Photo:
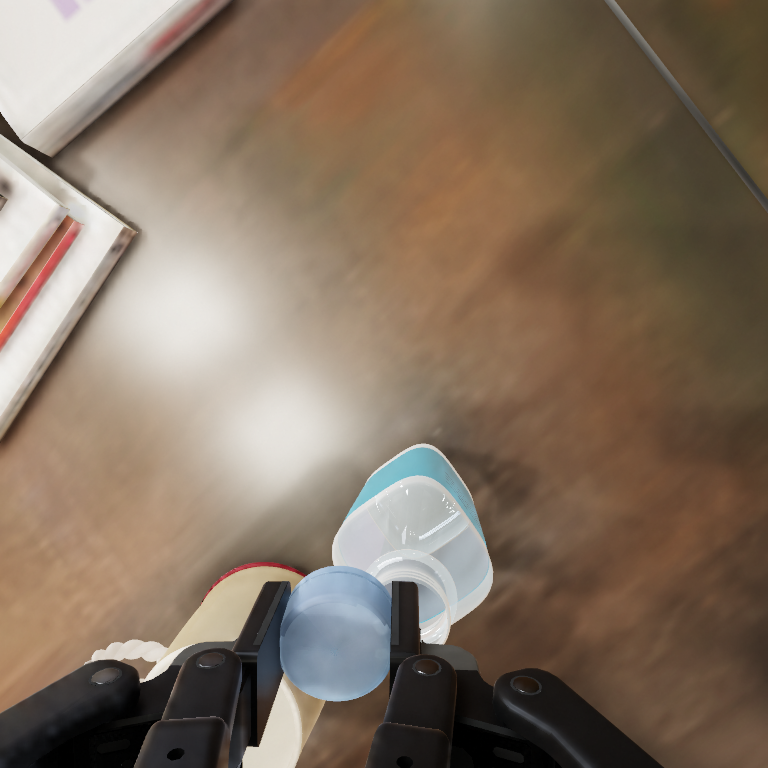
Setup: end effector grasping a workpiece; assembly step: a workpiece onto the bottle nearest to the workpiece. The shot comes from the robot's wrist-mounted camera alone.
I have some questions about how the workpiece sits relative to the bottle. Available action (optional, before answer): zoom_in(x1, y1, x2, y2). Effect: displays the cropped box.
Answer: zoom_in(140, 390, 500, 750)
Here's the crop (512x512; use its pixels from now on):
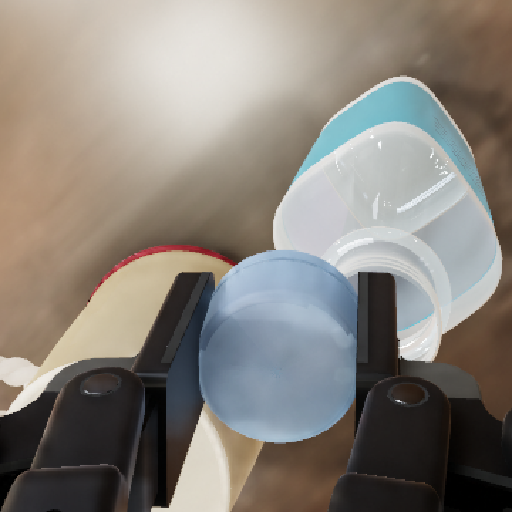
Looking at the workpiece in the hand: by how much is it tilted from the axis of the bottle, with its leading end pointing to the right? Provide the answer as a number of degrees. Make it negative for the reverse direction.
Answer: -6
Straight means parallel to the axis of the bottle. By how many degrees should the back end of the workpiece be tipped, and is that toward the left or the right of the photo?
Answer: 6°, toward the left.
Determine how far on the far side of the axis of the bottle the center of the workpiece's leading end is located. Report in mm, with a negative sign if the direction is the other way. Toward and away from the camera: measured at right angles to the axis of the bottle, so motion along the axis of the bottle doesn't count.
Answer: -1.7
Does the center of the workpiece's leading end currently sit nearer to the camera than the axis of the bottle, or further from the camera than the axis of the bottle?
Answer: Nearer
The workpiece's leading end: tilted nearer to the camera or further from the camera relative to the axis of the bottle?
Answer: Nearer
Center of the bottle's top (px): (377, 329)
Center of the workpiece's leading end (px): (285, 321)
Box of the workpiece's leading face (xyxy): [208, 248, 363, 391]
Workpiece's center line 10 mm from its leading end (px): (280, 351)
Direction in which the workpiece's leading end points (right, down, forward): [0.02, -0.17, 0.99]
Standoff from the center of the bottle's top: 10.4 mm
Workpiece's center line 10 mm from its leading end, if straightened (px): (276, 345)
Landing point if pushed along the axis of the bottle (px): (293, 298)
